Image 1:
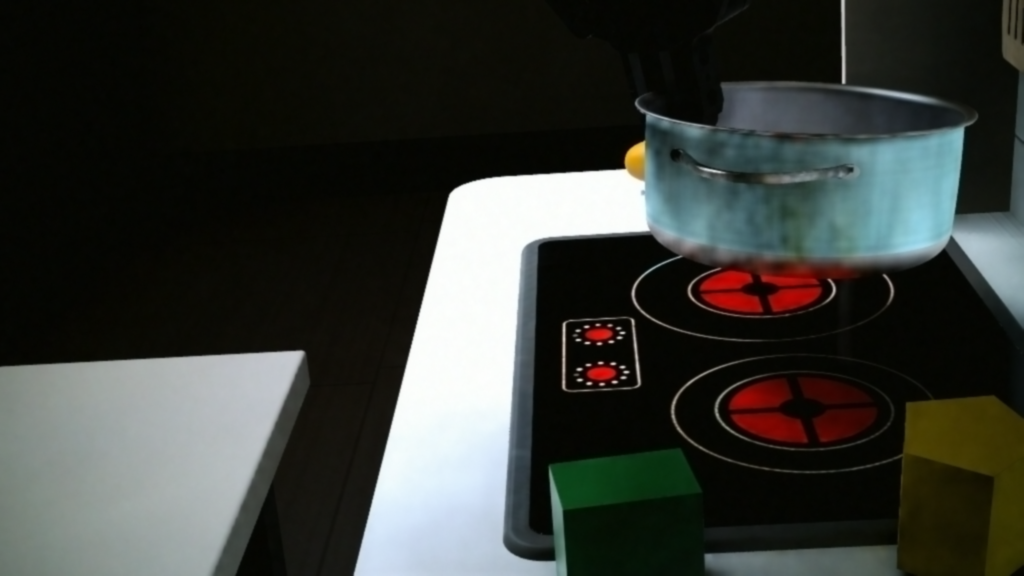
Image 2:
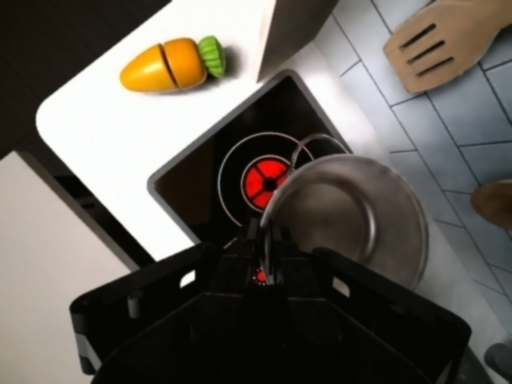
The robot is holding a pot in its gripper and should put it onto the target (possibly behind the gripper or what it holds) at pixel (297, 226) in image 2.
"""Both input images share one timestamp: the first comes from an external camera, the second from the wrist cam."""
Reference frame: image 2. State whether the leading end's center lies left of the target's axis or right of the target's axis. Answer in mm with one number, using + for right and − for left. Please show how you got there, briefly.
Leading end at (317, 230), target at (297, 226)
Gap along the axis ≈ 38.8 mm
Pushed straight on, it lands at (304, 220)
Its miss has a component of 6.6 px right
Scale that way ≈ 0.89 px/mm
Offset = 6.6 / 0.89 = 7.4 mm
Answer: 7.4

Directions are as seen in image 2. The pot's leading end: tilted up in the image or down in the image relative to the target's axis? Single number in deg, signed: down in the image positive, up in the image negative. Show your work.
Leading end at (317, 230)
50 mm back along its center line: (345, 242)
If it were straight, that would be at (345, 250)
The difference has a component of 8.3 px up in the image
At about 1.4 px/mm, that's 8.3 / 1.4 = 5.9 mm
Its rear end leans asin(5.9 / 50) = 7° that way, so its leading end points down in the image
Answer: 7

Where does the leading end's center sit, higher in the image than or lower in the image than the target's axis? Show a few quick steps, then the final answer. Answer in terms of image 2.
Leading end at (317, 230), target at (297, 226)
Gap along the axis ≈ 38.8 mm
Pushed straight on, it lands at (304, 220)
Its miss has a component of 6.4 px up in the image
Scale that way ≈ 0.89 px/mm
Offset = 6.4 / 0.89 = 7.2 mm
Answer: higher
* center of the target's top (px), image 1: (767, 343)
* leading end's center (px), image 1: (794, 245)
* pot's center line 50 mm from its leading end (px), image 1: (802, 113)
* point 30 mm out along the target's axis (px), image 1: (767, 270)
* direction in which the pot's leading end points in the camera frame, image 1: [-0.01, 0.96, 0.28]
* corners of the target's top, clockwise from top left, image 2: (149, 184), (289, 72), (422, 262), (304, 358)
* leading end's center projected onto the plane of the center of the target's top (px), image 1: (794, 340)

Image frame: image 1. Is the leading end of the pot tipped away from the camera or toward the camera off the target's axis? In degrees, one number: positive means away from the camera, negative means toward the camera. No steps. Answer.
-6

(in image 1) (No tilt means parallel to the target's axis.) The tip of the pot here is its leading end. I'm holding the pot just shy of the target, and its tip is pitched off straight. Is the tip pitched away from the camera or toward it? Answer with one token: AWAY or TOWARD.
TOWARD
